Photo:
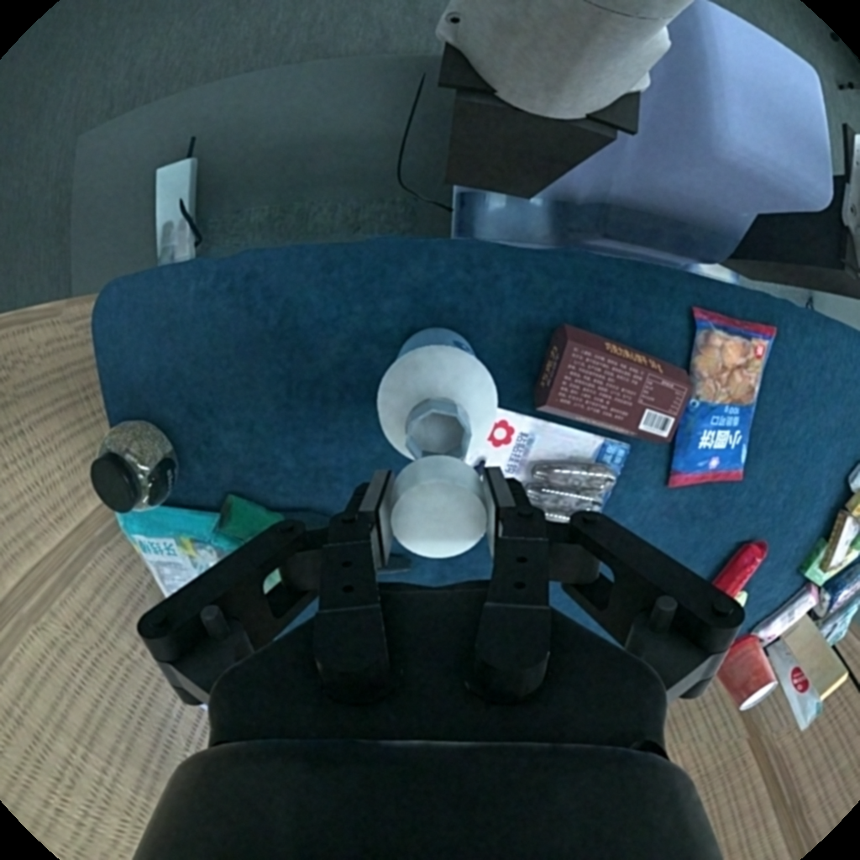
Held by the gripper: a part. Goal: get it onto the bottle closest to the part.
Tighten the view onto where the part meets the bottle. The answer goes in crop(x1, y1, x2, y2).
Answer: crop(330, 360, 520, 550)
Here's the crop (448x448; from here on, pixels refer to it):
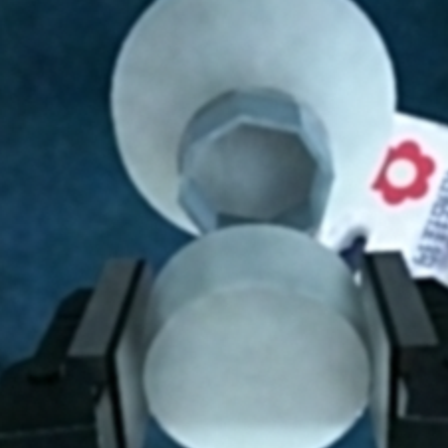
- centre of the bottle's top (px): (255, 189)
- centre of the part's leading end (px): (255, 319)
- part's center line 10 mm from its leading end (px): (256, 355)
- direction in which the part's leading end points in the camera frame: [0.00, -0.41, 0.91]
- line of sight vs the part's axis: 33.8°
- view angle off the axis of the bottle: 24.2°
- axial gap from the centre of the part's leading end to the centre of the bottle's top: 30 mm
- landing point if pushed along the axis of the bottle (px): (254, 236)
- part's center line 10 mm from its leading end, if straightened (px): (256, 353)

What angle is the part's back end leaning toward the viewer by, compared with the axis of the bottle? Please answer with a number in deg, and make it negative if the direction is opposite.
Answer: -1.5

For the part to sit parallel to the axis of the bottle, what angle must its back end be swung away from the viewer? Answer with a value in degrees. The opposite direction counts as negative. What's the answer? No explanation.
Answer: -1.5

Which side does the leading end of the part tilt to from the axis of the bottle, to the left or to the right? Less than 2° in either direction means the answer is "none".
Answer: none

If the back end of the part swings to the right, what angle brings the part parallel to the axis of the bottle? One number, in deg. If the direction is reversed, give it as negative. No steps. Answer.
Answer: -0.3

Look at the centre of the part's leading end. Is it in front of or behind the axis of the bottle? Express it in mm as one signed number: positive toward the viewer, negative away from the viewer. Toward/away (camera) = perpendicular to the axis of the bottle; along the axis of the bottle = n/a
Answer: -10

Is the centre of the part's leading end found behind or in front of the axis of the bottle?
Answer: behind
